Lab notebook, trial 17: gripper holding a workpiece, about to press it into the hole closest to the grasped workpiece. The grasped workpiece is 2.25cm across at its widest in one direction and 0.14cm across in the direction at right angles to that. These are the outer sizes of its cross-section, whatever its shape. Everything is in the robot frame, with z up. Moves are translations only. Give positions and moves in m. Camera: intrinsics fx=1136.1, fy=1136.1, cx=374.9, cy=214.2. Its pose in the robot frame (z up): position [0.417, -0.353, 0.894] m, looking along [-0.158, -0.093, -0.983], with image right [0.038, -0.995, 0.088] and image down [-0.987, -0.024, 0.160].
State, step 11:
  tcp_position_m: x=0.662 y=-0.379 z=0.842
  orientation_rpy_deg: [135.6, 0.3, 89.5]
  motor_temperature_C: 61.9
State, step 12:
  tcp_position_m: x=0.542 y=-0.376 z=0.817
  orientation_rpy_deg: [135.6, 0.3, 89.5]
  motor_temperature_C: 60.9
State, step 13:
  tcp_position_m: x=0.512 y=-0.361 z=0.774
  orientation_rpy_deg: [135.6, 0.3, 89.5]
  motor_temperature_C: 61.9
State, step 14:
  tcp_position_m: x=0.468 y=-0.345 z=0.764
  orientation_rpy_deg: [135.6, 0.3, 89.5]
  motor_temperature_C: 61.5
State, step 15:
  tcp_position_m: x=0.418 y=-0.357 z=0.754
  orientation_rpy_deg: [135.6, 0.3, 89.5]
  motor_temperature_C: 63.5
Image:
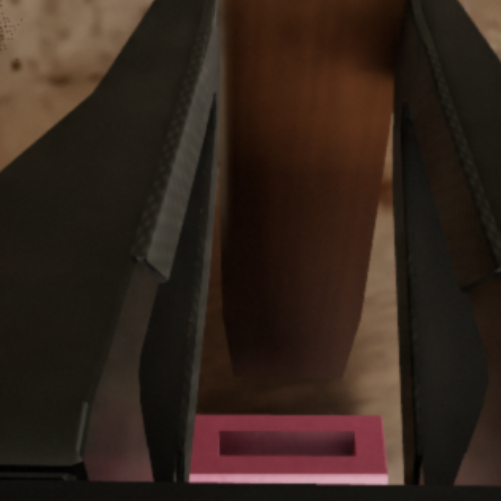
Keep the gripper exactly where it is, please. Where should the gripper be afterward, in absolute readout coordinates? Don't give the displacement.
x=0.418 y=-0.357 z=0.754

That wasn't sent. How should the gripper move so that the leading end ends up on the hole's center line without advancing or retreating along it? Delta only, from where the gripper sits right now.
x=0.007 y=-0.001 z=-0.014

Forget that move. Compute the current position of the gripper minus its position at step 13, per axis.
x=-0.094 y=0.004 z=-0.020
